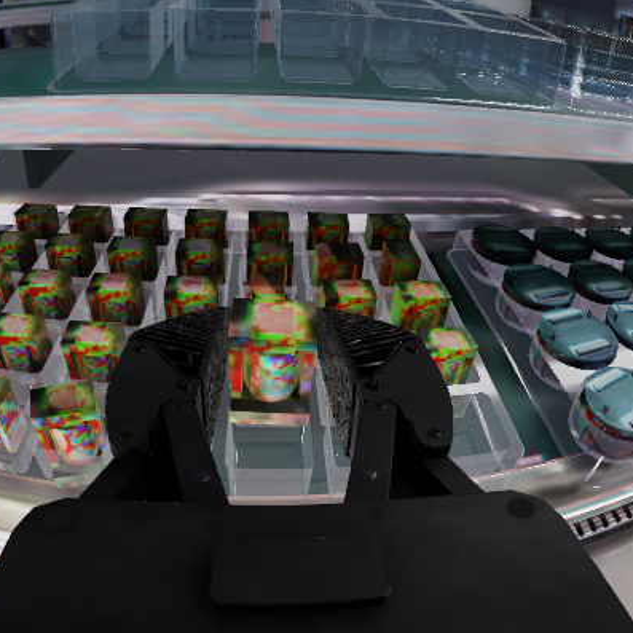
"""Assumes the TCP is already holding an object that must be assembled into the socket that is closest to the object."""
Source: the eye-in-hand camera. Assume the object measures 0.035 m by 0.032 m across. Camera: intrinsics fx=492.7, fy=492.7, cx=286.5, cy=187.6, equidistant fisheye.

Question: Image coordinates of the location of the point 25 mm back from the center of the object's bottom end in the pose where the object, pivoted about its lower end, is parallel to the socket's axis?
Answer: [271, 356]
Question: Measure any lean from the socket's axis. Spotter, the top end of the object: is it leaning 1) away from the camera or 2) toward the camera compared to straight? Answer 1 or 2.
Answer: 2
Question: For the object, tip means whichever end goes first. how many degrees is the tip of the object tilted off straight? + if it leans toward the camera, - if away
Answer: -8.0°
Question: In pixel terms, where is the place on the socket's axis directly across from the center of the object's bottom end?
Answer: [271, 400]
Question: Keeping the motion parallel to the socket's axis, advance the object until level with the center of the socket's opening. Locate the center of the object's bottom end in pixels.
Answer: [268, 430]
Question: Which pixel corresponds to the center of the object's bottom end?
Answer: [270, 397]
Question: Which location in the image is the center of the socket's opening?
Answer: [269, 434]
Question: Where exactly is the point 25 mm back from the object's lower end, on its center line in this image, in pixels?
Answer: [271, 363]
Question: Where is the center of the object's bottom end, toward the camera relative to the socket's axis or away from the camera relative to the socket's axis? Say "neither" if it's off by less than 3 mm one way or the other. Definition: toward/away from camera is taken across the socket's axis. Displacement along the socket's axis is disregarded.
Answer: neither
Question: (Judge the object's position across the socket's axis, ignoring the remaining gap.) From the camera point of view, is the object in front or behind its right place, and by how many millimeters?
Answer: Behind, 2.2 mm
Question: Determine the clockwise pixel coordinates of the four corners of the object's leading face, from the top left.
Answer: [243, 368], [299, 371], [299, 427], [238, 424]
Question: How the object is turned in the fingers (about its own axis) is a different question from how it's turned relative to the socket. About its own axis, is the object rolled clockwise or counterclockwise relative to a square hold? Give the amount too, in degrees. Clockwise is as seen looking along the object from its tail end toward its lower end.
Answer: 2.4 degrees clockwise
